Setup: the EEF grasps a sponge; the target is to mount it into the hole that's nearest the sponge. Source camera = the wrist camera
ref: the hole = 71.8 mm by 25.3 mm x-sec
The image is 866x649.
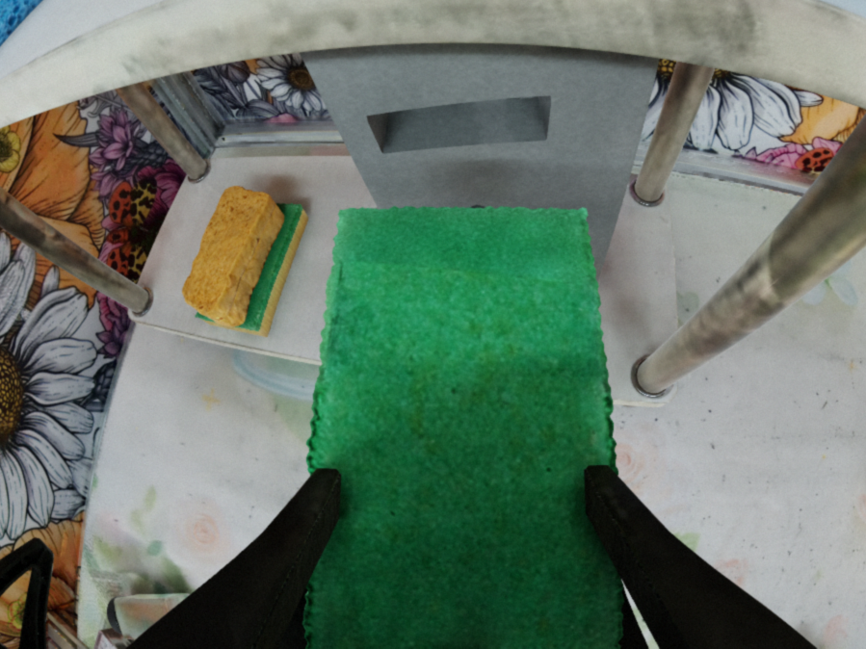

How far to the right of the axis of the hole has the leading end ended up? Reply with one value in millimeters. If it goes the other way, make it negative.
-0.1
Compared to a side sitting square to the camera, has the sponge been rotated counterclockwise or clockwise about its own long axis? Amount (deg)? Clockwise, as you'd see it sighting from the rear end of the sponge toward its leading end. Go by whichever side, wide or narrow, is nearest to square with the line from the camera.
0.5 degrees counterclockwise
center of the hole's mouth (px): (460, 126)
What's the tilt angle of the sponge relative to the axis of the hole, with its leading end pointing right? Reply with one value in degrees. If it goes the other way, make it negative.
1.0
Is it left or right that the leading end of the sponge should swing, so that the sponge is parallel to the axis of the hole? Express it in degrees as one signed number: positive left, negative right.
1.0
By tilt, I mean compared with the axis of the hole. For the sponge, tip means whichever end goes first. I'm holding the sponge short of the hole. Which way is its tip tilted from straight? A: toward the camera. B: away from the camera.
B
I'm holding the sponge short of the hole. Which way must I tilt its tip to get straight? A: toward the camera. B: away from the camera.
A
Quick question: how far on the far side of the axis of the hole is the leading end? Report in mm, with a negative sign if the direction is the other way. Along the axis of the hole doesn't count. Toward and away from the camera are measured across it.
-18.4
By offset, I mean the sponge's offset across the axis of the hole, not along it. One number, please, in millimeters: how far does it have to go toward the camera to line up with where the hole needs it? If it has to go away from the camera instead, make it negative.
-18.4 mm
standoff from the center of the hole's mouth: 59.2 mm
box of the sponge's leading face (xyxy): [343, 204, 582, 246]
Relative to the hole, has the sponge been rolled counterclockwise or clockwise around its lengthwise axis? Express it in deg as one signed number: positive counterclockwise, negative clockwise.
-7.4
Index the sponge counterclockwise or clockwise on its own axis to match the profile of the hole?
counterclockwise
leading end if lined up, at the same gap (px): (463, 256)
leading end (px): (462, 226)
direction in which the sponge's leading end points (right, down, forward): [0.00, -0.89, 0.46]
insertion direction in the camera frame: [-0.02, -0.90, 0.43]
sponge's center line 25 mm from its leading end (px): (461, 305)
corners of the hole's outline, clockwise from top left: (365, 115), (550, 95), (549, 140), (382, 156)
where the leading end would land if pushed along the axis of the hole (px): (460, 92)
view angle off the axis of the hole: 45.1 degrees
